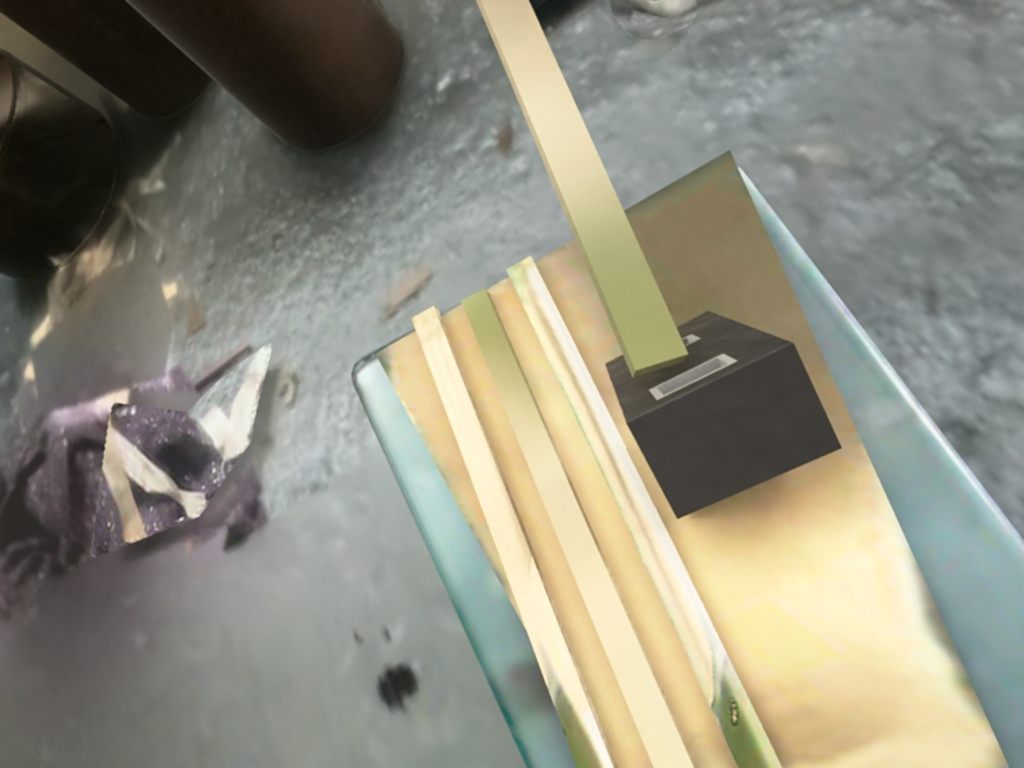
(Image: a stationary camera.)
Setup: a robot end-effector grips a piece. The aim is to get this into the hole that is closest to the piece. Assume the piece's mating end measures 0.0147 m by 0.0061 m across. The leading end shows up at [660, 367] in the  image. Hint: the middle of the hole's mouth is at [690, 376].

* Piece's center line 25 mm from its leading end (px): [625, 287]
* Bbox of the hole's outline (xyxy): [656, 357, 728, 395]
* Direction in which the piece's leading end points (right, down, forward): [0.31, 0.91, -0.27]
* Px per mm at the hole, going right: 4.0
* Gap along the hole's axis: 4.8 mm
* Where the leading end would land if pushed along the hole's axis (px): [668, 382]
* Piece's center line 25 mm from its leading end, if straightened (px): [618, 284]
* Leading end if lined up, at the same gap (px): [682, 360]

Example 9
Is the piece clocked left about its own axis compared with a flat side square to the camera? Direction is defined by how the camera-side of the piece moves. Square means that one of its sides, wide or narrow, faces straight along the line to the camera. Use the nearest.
No

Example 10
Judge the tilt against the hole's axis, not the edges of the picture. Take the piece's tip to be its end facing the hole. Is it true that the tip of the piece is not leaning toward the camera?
No

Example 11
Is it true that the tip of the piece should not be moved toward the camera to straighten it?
Yes

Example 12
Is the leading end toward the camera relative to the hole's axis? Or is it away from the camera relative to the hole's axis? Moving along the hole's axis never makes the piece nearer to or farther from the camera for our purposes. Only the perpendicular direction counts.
Away

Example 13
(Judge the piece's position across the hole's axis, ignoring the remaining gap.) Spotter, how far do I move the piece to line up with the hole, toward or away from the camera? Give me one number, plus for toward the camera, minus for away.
+3.0 mm

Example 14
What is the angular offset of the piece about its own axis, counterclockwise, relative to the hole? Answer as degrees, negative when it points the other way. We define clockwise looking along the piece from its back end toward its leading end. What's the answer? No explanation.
9.9
